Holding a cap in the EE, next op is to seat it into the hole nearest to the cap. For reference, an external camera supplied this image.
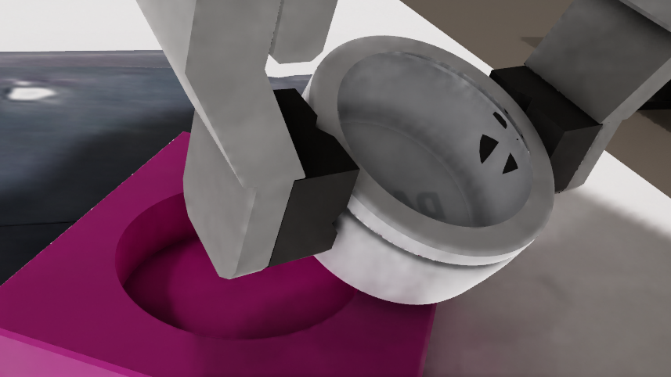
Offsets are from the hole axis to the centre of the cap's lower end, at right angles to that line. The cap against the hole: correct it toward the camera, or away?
away
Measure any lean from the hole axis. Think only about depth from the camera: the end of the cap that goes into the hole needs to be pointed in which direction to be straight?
Toward the camera
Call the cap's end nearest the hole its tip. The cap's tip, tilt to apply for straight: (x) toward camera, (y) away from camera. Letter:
x
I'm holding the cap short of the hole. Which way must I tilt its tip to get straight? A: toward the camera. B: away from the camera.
A
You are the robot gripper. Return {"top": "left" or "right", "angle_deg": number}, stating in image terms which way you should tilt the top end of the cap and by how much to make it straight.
{"top": "left", "angle_deg": 16}
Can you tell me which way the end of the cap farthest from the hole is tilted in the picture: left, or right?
Right
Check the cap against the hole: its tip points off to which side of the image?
Left
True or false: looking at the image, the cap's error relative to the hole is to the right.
True
